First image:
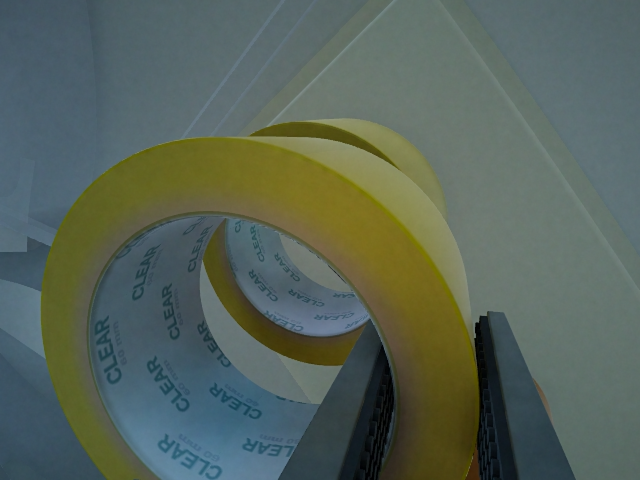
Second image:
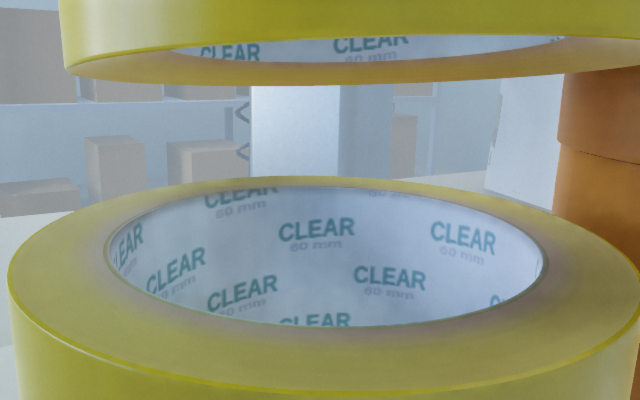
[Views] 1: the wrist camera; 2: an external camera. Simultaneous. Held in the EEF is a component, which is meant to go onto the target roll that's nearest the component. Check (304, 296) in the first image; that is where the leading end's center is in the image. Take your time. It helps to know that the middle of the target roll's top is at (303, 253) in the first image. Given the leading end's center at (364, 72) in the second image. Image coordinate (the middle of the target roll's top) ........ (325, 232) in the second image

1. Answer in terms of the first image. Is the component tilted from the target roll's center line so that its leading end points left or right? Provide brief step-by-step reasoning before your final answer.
Leading end at (304, 296)
50 mm back along its center line: (245, 361)
If it were straight, that would be at (232, 367)
The difference has a component of 13.6 px right
At about 3.21 px/mm, that's 13.6 / 3.21 = 4.2 mm
Its back end leans asin(4.2 / 50) = 5° that way, so its leading end points left
Answer: left

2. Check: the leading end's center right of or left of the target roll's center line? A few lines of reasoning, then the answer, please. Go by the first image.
Leading end at (304, 296), target roll at (303, 253)
Gap along the axis ≈ 32.2 mm
Pushed straight on, it lands at (333, 268)
Its miss has a component of 29.8 px right
Scale that way ≈ 2.05 px/mm
Offset = 29.8 / 2.05 = 14.5 mm
Answer: right

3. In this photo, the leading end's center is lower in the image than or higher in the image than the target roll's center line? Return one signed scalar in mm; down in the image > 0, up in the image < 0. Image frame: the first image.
5.4

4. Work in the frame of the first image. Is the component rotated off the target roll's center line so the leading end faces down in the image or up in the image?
down

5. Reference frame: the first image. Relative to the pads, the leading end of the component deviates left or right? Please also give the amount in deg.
0 degrees
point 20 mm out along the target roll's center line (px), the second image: (328, 136)
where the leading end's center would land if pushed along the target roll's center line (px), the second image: (358, 215)

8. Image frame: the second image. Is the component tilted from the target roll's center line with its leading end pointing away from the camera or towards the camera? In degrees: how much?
5 degrees towards
